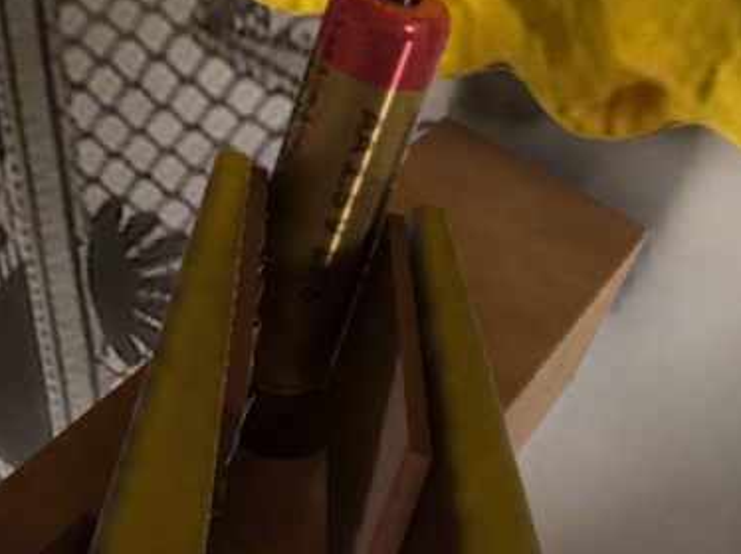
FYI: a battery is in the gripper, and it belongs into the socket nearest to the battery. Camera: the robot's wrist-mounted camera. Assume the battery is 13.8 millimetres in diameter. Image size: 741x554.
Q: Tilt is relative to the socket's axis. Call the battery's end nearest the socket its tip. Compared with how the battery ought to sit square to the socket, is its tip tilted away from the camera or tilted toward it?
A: Toward it
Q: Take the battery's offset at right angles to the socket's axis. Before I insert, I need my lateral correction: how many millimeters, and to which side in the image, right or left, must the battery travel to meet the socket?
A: 2 mm, right
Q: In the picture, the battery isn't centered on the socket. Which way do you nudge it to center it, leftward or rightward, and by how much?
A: Rightward, 2 mm
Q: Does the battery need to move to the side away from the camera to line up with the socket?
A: No
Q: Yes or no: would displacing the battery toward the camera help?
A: Yes
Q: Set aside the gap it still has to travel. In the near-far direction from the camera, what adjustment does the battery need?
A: Move it nearer the camera.
